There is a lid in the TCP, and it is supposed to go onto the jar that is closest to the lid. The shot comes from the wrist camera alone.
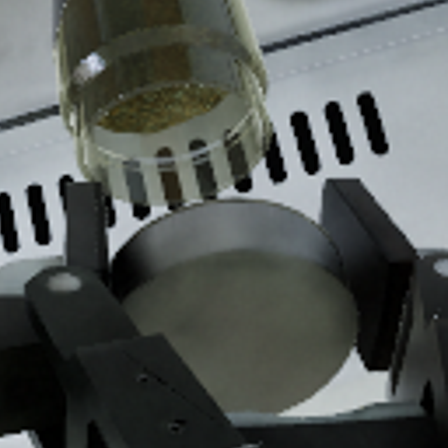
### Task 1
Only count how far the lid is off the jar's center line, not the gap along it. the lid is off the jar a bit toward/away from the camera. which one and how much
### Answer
away, 3.9 mm
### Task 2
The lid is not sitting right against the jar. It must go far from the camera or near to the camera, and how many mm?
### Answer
Near to the camera, by 3.9 mm.
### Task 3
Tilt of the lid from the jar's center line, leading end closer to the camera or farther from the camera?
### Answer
Farther
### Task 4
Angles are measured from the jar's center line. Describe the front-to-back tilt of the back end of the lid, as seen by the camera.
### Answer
Leaning toward the camera
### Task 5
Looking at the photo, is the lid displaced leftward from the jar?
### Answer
No
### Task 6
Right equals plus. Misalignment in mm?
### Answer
3.9 mm
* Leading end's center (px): x=223, y=295
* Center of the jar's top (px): x=174, y=148
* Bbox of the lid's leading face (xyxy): [98, 195, 343, 377]
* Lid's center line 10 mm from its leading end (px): x=229, y=333
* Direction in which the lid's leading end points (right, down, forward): [0.03, -0.55, 0.84]
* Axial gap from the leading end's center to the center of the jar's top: 32.7 mm
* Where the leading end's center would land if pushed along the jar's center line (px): x=195, y=156
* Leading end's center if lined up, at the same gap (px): x=200, y=289
